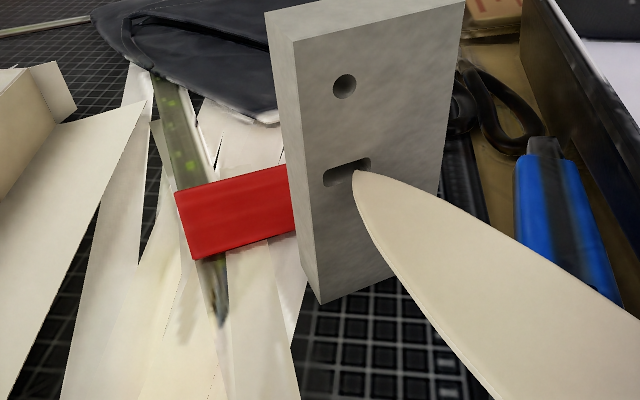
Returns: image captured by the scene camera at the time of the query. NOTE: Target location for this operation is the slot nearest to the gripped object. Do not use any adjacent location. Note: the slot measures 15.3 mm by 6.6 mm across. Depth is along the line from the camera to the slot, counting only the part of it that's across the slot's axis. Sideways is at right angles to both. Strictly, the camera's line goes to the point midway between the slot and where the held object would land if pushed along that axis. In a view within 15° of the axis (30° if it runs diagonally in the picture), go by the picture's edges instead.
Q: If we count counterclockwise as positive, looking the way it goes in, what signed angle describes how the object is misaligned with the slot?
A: 8°
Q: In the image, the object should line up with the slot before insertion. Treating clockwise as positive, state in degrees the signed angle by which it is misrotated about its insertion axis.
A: -8°
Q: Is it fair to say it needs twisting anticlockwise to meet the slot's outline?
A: No
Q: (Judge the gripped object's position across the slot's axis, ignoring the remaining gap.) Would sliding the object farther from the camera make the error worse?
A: Yes
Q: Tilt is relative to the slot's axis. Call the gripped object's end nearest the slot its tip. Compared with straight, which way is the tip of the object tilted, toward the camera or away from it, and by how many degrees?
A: Away from the camera, 12°
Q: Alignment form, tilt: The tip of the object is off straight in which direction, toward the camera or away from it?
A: The tip is off straight by 12° away from the camera.
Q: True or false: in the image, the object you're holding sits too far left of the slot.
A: False
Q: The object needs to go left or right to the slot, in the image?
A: Left
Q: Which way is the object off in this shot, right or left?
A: It's off to the right.
